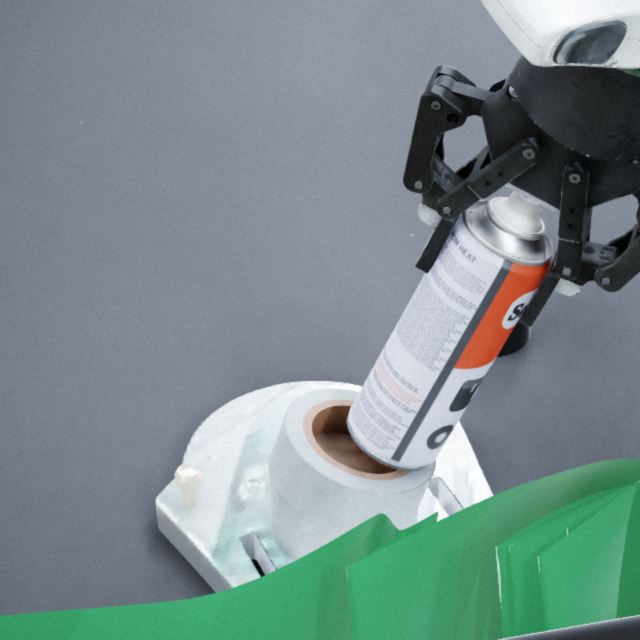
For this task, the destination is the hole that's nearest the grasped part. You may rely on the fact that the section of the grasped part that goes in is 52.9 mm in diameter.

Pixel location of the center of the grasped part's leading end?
[390, 438]
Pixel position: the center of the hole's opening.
[361, 439]
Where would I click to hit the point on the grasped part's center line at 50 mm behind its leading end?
[430, 368]
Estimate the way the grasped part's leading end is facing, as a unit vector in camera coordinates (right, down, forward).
[-0.40, 0.76, 0.52]
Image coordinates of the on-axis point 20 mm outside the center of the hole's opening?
[372, 410]
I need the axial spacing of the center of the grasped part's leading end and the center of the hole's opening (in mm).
3.4 mm
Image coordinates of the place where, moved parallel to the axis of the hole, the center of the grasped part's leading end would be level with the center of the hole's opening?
[388, 443]
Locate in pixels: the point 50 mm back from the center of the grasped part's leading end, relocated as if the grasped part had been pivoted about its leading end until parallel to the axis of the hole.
[421, 366]
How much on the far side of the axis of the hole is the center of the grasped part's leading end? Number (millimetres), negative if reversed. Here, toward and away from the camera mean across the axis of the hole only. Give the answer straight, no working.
+6.5
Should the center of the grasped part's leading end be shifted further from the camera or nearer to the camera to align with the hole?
nearer
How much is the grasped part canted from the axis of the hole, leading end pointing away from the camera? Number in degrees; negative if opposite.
-2
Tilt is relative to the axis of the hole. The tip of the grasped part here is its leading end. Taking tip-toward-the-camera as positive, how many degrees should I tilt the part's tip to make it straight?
-2 degrees
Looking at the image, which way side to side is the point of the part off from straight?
Left
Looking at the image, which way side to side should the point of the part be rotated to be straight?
Right
